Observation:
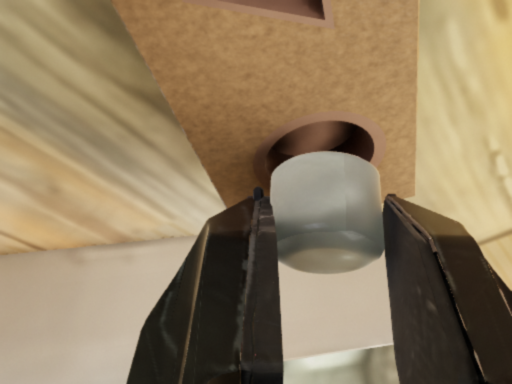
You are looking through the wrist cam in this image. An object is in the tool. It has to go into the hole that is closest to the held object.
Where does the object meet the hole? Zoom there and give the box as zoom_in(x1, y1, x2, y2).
zoom_in(230, 50, 460, 280)
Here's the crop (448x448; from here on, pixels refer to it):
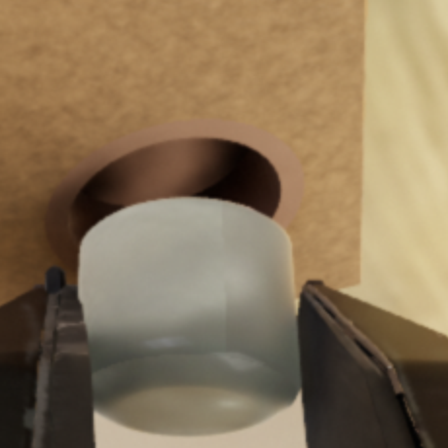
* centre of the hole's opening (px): (174, 212)
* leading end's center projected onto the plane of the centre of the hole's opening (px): (172, 202)
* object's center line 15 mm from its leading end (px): (186, 384)
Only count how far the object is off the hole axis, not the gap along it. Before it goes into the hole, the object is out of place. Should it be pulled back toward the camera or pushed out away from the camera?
Pushed out
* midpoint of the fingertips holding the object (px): (180, 299)
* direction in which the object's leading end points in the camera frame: [0.05, -0.89, 0.46]
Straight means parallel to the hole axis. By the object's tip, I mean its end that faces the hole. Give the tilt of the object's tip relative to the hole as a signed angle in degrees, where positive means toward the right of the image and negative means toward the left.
+11°
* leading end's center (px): (184, 250)
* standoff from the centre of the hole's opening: 6.5 mm
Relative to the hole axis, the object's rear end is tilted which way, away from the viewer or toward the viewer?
away
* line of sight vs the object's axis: 61°
